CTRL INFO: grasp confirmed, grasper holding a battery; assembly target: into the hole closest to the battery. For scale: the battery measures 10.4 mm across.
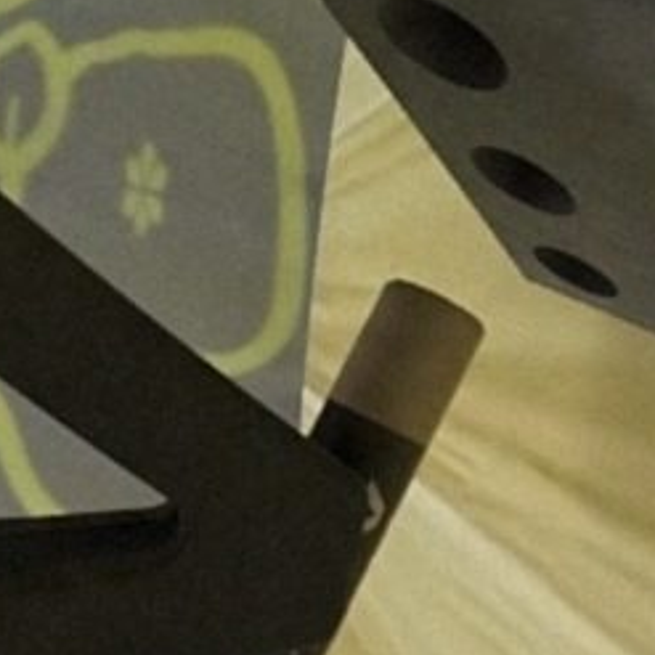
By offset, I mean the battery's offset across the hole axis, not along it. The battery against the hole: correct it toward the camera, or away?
away

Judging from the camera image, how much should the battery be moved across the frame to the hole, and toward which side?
1.1 mm toward the right

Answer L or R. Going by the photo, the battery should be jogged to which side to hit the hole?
R

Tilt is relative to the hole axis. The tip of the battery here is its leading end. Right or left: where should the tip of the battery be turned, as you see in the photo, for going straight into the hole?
right
